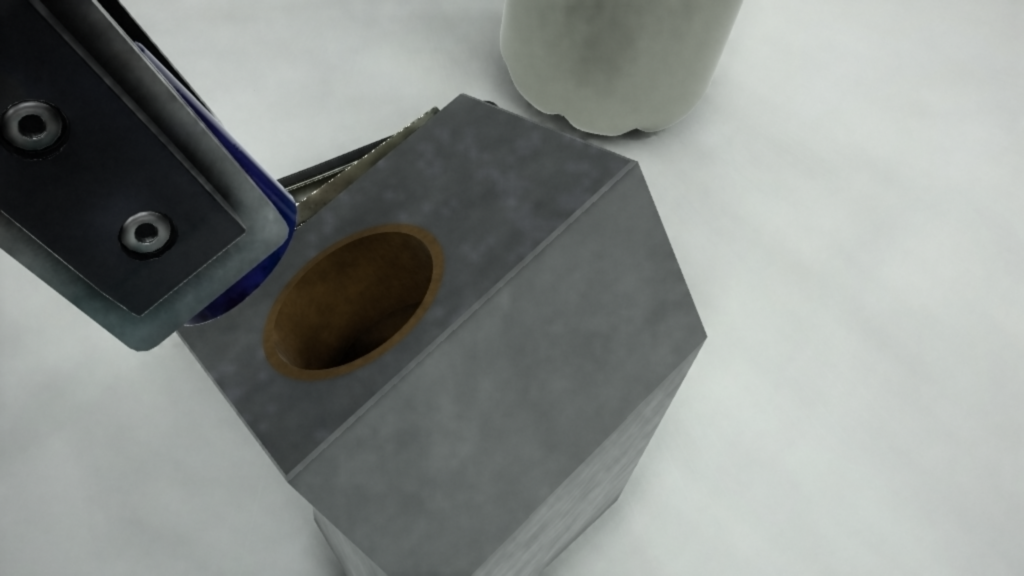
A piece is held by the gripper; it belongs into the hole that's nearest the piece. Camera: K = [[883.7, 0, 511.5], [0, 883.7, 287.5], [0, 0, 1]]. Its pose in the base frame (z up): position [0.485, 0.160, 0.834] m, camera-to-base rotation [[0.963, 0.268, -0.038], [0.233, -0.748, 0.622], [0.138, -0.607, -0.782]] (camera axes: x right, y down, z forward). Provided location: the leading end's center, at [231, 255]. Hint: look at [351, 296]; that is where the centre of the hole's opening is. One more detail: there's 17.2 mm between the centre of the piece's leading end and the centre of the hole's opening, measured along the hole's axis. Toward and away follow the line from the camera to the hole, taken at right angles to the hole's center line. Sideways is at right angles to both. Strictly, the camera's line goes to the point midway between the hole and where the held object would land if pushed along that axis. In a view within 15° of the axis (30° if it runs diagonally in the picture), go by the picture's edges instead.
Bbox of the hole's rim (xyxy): [273, 231, 432, 369]
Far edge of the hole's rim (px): [319, 260]
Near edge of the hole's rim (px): [389, 338]
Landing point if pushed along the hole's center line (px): [302, 337]
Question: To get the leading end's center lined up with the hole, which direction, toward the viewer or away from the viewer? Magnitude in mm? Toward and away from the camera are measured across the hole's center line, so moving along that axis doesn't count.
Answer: 0.3 mm away
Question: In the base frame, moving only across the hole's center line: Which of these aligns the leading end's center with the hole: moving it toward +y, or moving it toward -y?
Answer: +y
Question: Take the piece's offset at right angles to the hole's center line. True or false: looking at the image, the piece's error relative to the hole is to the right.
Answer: False
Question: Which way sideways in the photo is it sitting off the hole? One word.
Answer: left
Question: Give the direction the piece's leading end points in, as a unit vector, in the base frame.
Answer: [0.60, 0.10, -0.79]
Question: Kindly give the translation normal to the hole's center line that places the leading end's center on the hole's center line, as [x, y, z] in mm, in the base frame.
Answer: [4.8, 7.0, 3.0]
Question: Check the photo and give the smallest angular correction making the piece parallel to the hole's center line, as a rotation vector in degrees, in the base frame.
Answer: [-5, 6, -3]
